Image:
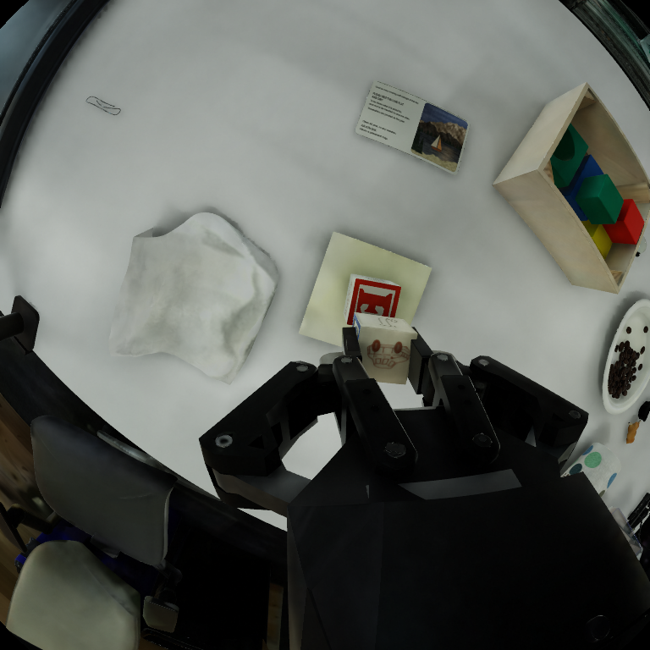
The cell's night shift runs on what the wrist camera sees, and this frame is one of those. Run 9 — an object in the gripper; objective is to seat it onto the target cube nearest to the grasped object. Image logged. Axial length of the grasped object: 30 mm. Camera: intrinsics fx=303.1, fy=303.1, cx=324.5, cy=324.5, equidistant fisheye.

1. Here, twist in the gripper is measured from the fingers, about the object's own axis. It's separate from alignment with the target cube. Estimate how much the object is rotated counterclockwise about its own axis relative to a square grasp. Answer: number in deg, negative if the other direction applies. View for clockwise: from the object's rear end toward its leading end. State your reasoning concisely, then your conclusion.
Across its leading end, its midline runs from (350, 335) to (398, 341)
Square in the fingers, that would run from (350, 339) to (398, 338)
So it's rolled about 8° clockwise
So: -8

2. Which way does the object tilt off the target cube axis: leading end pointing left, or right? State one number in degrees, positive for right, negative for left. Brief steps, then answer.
Leading end at (374, 338)
30 mm back along its center line: (384, 355)
If it were straight, that would be at (385, 354)
The difference has a component of 1.0 px left
At about 1.9 px/mm, that's 1.0 / 1.9 = 0.5 mm
Its rear end leans asin(0.5 / 30) = 1° that way, so its leading end points right
So: 1

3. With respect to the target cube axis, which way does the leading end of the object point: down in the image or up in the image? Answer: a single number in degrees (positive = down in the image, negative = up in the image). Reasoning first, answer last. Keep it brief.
Leading end at (374, 338)
30 mm back along its center line: (384, 355)
If it were straight, that would be at (385, 354)
The difference has a component of 1.1 px down in the image
At about 1.86 px/mm, that's 1.1 / 1.86 = 0.6 mm
Its rear end leans asin(0.6 / 30) = 1° that way, so its leading end points up in the image
So: -1

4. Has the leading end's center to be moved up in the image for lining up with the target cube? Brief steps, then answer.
Leading end at (374, 338), target cube at (374, 305)
Gap along the axis ≈ 7.3 mm
Pushed straight on, it lands at (372, 335)
Its miss has a component of 29.9 px down in the image
Scale that way ≈ 1.58 px/mm
Offset = 29.9 / 1.58 = 18.9 mm
So: Yes

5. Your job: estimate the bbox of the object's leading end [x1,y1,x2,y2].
[346, 311, 403, 363]

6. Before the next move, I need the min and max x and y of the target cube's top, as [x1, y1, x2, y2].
[346, 277, 401, 332]

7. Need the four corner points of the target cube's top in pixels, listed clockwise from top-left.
(355, 277), (401, 286), (391, 332), (346, 324)

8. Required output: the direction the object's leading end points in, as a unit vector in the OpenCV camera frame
[-0.01, -0.25, 0.97]

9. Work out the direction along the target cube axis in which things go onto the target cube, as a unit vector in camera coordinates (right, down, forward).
[-0.03, -0.23, 0.97]

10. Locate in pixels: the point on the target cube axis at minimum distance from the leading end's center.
(376, 307)
